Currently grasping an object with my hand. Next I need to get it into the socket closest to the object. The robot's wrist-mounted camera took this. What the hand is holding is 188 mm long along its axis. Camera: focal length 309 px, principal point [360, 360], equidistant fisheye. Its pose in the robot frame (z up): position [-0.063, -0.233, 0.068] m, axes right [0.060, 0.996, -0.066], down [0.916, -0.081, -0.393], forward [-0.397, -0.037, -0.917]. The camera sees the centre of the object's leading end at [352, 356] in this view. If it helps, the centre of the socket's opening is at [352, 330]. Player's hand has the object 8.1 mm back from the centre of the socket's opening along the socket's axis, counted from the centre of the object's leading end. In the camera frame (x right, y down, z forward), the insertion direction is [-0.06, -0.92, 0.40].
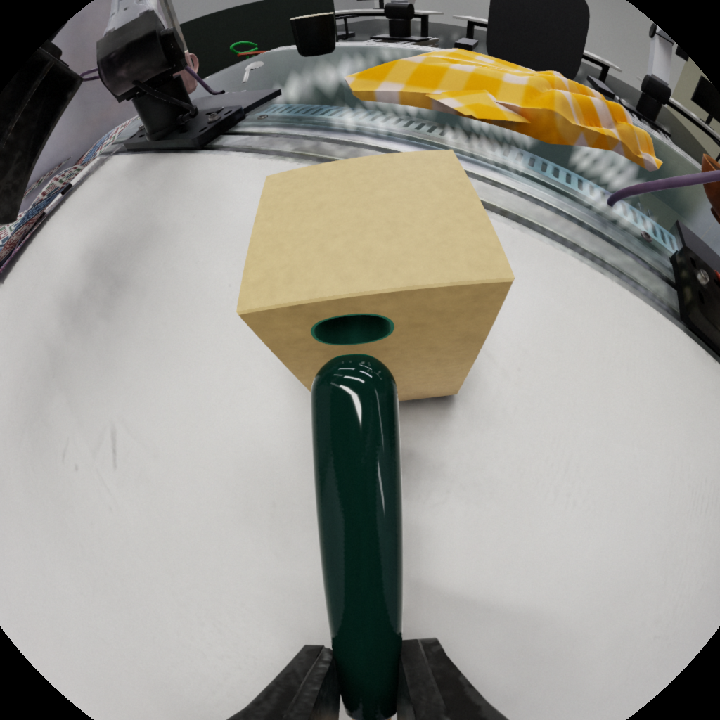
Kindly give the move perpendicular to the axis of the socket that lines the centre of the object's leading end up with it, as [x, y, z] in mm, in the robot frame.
[0.0, -0.1, -5.8]

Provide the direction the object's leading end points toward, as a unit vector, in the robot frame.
[-0.99, 0.02, 0.14]

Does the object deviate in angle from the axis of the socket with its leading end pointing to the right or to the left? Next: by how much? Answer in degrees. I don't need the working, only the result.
1 degree right

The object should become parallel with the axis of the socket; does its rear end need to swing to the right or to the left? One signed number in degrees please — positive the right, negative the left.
1

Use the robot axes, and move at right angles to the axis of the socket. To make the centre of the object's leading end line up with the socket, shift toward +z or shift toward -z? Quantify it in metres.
0.0058 m -z

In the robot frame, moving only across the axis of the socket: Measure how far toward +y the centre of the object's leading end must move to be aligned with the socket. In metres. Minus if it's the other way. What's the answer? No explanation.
-0.0001

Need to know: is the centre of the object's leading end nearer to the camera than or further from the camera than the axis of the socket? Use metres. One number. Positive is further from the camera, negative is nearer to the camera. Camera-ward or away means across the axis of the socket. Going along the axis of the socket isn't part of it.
-0.0058

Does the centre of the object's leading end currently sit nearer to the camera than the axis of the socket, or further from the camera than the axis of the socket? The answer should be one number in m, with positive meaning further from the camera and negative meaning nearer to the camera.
-0.0058

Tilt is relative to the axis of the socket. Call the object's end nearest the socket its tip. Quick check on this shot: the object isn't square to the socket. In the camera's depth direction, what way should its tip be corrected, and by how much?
Away from the camera, 8°

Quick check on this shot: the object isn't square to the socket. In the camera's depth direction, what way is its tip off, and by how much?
Toward the camera, 8°

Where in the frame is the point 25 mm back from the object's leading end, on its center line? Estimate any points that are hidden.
[359, 506]

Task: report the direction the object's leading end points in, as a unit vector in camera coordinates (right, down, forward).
[-0.04, -0.96, 0.26]

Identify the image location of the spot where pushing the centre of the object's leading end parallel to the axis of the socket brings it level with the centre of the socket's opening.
[350, 315]

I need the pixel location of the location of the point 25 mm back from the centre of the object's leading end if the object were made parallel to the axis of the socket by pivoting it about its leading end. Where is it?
[361, 509]

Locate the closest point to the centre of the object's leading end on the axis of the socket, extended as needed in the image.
[354, 368]
